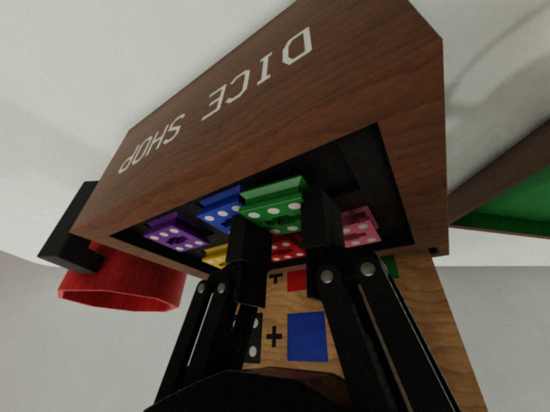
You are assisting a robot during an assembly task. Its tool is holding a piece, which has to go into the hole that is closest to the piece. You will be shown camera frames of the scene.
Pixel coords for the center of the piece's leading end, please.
x=284, y=196
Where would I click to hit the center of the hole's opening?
x=316, y=181
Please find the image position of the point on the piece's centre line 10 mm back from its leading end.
x=283, y=218
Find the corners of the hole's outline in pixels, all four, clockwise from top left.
x=267, y=172, x=338, y=143, x=361, y=188, x=300, y=207
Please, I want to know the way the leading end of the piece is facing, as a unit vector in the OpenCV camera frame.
[0.04, -0.87, 0.49]
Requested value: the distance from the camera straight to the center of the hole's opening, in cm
9.5 cm
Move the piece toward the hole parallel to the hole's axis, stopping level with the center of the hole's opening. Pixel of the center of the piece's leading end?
x=284, y=186
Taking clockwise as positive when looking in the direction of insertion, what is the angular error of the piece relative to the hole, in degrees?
4°
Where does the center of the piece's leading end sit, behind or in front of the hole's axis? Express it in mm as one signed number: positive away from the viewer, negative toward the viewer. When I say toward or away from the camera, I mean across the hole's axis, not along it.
3
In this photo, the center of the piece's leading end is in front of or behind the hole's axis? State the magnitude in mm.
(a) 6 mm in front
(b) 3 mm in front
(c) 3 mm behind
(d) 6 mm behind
c
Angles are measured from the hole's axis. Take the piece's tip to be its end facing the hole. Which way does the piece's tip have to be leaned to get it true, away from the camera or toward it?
Away
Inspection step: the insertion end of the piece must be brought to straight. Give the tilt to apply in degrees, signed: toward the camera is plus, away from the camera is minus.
-4°
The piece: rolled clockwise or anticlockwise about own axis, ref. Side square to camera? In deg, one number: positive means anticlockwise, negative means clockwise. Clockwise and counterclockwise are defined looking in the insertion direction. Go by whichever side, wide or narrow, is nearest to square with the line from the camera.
27
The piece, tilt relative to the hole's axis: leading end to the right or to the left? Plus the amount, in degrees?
Right, 1°
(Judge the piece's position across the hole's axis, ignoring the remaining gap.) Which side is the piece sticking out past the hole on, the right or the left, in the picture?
left
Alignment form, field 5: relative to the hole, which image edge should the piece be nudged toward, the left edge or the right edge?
Right edge
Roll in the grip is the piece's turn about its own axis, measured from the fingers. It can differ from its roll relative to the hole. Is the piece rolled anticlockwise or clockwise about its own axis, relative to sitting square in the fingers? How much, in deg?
Clockwise, 5°
